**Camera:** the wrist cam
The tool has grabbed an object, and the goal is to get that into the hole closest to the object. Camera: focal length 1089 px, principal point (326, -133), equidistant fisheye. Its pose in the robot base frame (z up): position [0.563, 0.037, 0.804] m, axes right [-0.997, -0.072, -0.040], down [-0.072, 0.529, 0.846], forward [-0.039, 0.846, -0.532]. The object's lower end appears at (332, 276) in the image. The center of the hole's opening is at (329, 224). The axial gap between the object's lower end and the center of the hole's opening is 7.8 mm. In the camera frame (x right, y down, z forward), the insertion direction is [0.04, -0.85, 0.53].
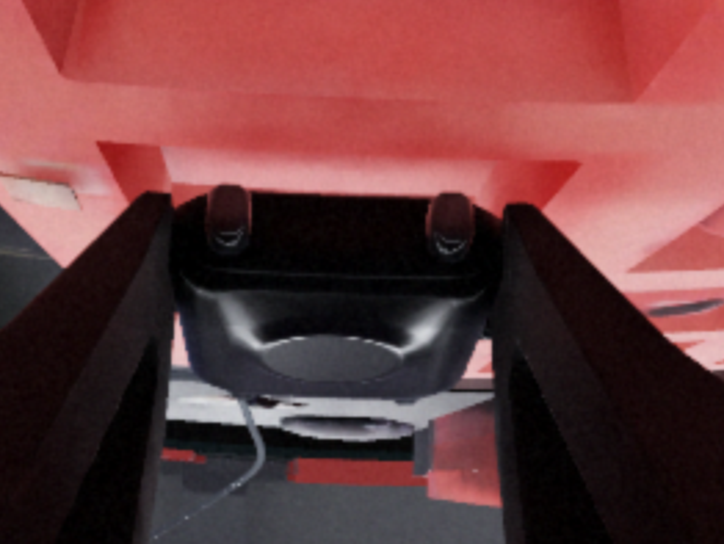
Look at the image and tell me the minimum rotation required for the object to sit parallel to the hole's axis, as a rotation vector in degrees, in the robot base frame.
[-15, 0, 0]

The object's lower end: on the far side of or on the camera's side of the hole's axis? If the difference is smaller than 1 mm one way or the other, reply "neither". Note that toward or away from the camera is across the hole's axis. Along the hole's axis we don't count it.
Camera's side

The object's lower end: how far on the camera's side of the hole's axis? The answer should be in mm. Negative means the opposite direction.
+6.4

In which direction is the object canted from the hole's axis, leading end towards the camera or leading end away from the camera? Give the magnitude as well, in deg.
15° away

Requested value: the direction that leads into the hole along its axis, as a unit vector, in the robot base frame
[0.00, 0.00, -1.00]

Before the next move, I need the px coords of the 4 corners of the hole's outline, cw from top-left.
(92, 134), (588, 157), (482, 275), (158, 260)

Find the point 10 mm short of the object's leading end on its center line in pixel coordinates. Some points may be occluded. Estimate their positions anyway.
(330, 356)

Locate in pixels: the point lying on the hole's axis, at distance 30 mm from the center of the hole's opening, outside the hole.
(318, 468)

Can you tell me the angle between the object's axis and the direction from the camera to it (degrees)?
65

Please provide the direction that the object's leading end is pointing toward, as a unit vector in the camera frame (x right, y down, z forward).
[0.03, -0.68, 0.73]

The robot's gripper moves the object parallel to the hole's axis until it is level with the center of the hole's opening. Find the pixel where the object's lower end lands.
(334, 211)

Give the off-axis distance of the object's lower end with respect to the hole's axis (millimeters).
6.4
